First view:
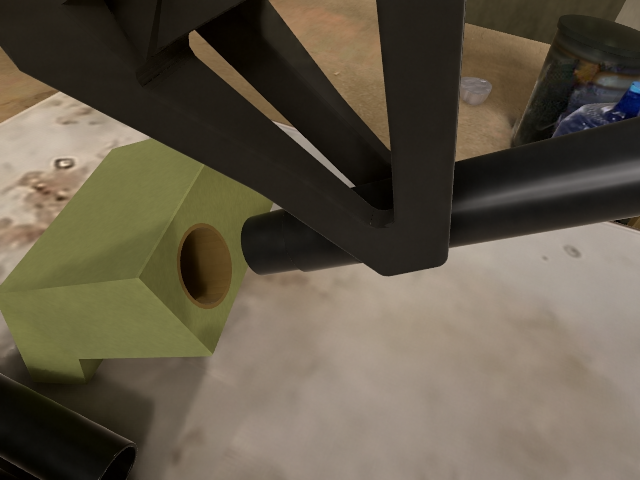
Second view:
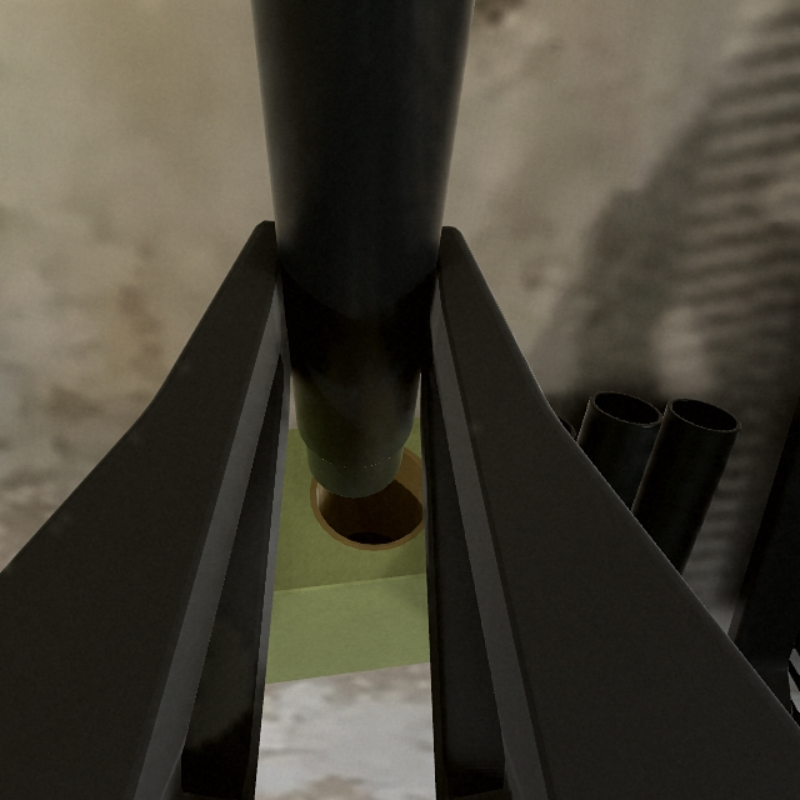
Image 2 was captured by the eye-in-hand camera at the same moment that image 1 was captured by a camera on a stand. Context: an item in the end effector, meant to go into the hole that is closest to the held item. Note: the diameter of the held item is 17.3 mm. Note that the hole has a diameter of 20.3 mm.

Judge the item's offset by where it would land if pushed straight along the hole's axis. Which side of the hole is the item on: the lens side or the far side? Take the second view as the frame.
the lens side

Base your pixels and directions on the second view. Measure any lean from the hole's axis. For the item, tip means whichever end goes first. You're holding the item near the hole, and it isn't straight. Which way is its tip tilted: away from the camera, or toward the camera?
away

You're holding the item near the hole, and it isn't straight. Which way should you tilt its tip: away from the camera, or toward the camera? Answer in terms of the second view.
toward

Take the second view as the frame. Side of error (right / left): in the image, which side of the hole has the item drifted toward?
Left

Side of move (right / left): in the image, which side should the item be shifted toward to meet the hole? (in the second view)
Right

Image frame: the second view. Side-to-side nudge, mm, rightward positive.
4 mm
